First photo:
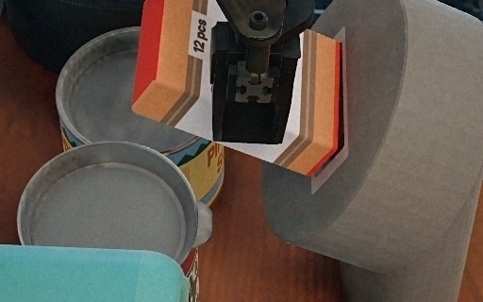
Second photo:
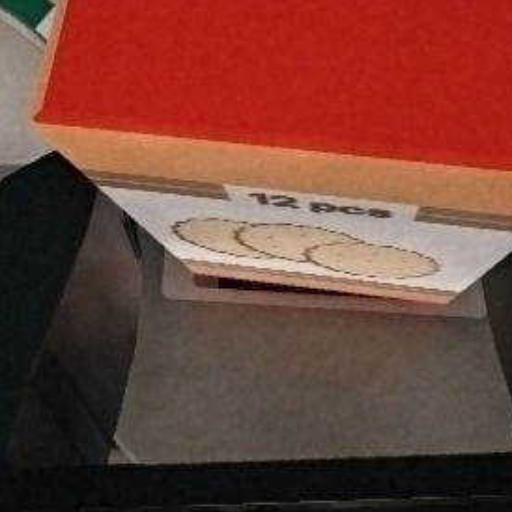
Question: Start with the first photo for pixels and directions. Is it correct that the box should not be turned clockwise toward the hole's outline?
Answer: Yes
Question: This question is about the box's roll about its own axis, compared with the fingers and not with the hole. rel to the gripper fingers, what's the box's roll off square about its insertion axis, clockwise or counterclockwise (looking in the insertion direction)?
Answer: clockwise
